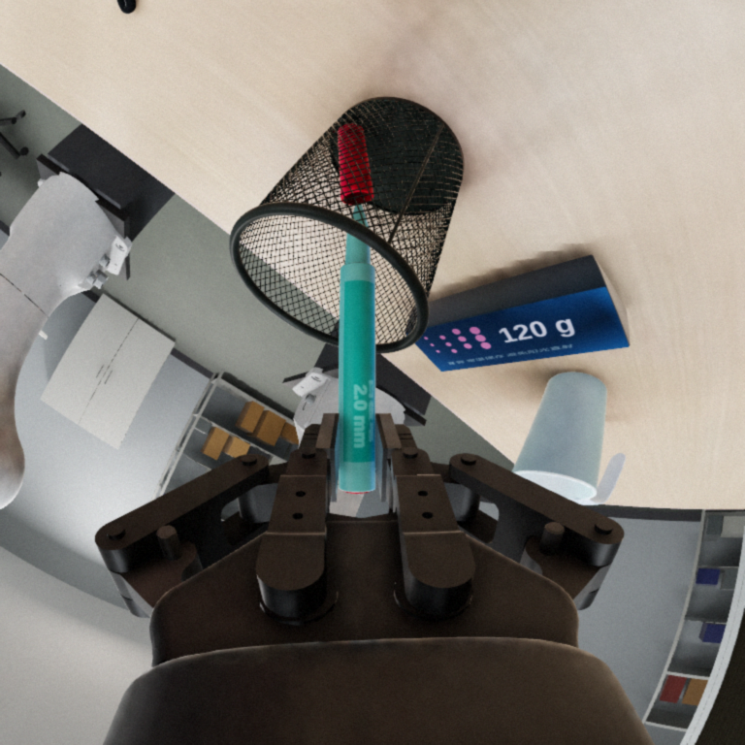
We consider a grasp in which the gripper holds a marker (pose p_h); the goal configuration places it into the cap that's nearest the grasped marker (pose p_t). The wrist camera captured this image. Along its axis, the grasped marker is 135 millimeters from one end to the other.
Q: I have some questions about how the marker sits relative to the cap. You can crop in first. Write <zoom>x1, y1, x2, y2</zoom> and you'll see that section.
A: <zoom>320, 150, 420, 250</zoom>
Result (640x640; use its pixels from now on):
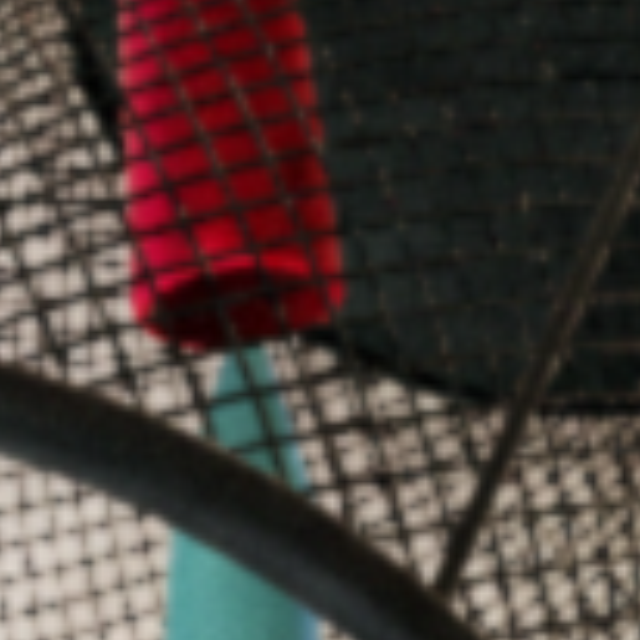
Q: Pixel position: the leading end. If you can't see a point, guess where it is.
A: (247, 347)
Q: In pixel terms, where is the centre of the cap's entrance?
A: (238, 308)
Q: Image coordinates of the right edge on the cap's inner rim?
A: (328, 299)
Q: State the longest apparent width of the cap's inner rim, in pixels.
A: 178
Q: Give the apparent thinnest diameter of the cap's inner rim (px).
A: 77
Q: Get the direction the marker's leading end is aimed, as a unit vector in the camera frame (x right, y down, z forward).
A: [0.00, -0.99, 0.10]
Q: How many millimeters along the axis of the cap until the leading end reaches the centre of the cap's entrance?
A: 3.3 mm
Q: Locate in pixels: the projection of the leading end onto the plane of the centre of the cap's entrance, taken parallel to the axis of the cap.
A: (243, 309)
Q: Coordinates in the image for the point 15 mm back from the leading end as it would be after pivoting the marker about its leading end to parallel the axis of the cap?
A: (265, 521)
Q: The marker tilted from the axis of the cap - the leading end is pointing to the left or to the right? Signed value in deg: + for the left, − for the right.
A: -6
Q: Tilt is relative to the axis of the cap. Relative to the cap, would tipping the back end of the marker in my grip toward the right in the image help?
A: Yes
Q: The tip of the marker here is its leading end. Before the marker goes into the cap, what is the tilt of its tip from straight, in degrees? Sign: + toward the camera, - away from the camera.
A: -7°
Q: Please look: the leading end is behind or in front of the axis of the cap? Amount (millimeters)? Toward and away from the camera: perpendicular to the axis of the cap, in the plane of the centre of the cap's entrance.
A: 0.4 mm behind
